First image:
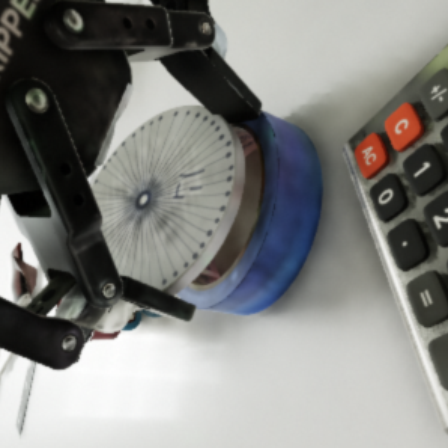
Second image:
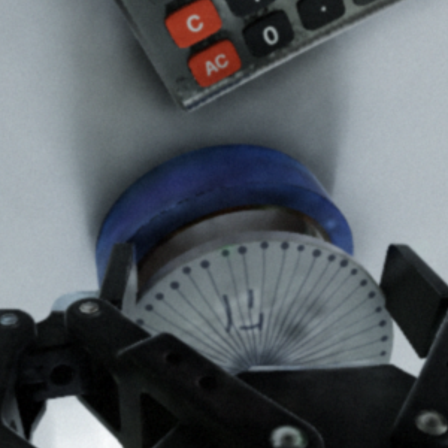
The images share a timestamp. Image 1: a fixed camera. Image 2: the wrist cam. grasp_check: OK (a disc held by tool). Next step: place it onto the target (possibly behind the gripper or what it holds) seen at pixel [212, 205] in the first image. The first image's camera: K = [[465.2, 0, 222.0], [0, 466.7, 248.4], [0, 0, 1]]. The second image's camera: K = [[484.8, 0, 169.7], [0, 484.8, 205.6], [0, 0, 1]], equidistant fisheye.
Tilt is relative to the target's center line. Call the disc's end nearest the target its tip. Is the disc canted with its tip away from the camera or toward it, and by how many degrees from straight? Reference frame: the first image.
Tip away from the camera, 15°

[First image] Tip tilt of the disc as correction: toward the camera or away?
As correction, the tip should be tilted 15° toward the camera.

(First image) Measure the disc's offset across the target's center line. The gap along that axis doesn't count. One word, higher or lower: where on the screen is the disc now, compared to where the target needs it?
lower

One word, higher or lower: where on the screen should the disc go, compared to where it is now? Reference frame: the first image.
higher

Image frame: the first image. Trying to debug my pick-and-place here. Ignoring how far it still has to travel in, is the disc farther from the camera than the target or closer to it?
Farther

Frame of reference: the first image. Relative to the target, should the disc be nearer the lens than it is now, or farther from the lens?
Nearer

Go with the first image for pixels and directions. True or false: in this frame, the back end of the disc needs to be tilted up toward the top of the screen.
False

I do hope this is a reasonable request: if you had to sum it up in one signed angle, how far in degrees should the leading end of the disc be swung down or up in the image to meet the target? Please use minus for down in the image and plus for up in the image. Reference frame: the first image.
+14°

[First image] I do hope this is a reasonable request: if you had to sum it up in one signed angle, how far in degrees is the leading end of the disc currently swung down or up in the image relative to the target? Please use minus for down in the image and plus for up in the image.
-14°
